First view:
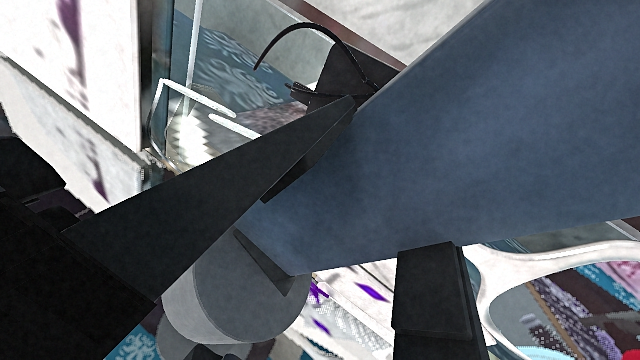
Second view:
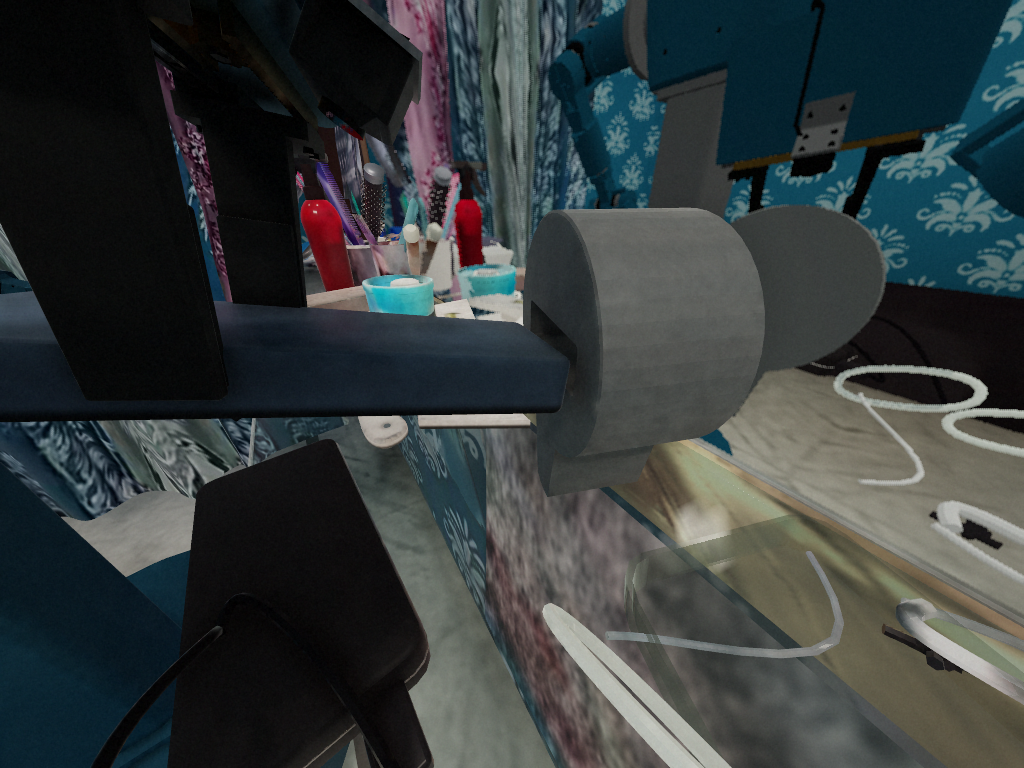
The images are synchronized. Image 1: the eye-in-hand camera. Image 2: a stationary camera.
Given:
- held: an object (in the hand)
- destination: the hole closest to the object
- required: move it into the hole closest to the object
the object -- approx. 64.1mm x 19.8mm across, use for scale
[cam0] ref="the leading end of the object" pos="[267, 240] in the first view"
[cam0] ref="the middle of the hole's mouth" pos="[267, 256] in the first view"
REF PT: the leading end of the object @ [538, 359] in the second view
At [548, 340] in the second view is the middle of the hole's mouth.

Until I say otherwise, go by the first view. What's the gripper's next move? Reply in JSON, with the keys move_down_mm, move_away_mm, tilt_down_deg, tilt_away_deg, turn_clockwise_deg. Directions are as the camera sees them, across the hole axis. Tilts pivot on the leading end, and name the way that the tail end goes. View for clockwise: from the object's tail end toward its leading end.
{"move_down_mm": 11.1, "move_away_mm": 0.6, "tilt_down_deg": -1, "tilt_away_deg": 10, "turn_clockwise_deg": 7}
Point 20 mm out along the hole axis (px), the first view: [283, 249]
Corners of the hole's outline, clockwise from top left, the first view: [231, 232], [250, 216], [297, 275], [285, 298]
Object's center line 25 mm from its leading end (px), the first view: [284, 232]
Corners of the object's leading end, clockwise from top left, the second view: [521, 322], [574, 360], [563, 412], [516, 359]
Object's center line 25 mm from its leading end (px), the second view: [480, 357]
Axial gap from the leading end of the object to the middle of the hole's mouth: 7.5 mm
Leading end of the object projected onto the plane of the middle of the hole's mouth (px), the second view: [555, 358]
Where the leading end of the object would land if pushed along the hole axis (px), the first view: [262, 242]
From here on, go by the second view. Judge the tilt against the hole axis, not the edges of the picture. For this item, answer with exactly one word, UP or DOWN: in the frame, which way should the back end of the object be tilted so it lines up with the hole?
DOWN
